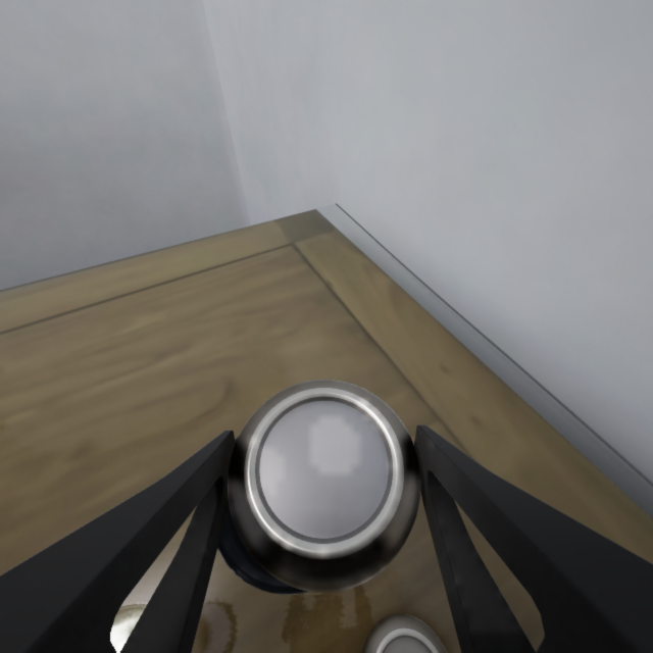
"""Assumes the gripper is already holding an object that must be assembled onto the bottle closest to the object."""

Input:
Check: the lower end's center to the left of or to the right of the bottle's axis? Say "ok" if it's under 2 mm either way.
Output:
Right
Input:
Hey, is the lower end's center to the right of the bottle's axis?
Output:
Yes
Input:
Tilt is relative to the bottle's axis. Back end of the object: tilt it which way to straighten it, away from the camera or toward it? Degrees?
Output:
Away from the camera, 4°
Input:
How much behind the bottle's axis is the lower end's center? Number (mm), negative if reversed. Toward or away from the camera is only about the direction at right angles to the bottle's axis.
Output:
0.2
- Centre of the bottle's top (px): [293, 484]
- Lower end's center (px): [324, 469]
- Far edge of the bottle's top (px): [282, 409]
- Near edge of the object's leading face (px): [349, 588]
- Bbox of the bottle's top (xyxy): [207, 407, 376, 595]
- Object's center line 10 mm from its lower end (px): [324, 462]
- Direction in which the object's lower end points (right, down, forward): [0.00, 0.62, 0.79]
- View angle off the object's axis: 13°
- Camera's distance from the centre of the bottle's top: 12.3 cm
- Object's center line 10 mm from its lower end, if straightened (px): [323, 460]
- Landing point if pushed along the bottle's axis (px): [324, 475]
